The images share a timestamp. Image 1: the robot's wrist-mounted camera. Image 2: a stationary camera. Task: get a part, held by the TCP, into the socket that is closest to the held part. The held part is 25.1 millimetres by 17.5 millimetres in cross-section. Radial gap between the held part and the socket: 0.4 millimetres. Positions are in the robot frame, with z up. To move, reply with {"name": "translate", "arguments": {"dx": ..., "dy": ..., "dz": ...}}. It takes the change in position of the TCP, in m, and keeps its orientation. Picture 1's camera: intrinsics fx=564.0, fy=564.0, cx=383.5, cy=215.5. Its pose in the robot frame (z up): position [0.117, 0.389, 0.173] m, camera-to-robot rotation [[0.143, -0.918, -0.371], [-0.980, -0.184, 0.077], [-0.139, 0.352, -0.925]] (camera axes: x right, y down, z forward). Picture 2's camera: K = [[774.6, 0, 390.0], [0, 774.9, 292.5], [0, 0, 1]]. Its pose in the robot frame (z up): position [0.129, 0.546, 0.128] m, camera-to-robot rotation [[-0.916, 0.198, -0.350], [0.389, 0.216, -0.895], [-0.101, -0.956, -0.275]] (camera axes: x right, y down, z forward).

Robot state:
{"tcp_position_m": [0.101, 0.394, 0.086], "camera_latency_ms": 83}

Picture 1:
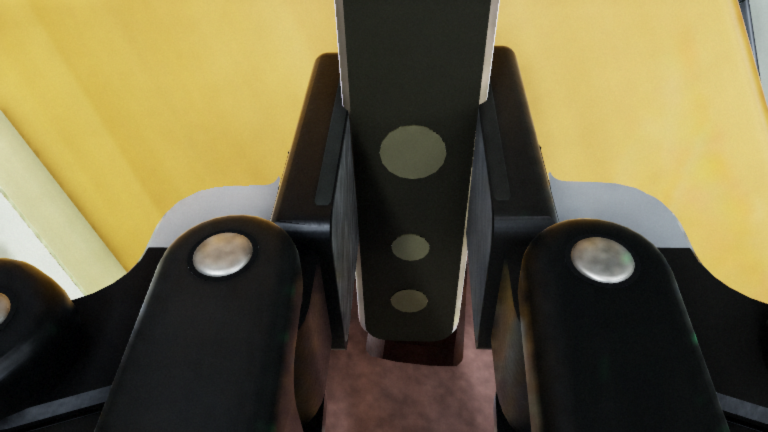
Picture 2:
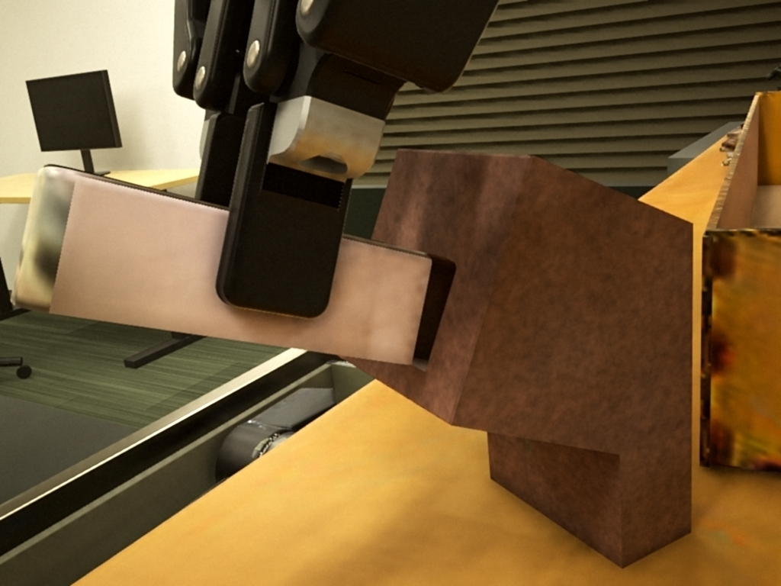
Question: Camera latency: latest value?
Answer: 83 ms
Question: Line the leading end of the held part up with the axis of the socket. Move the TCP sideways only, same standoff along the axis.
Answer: {"name": "translate", "arguments": {"dx": 0.000, "dy": -0.002, "dz": 0.000}}
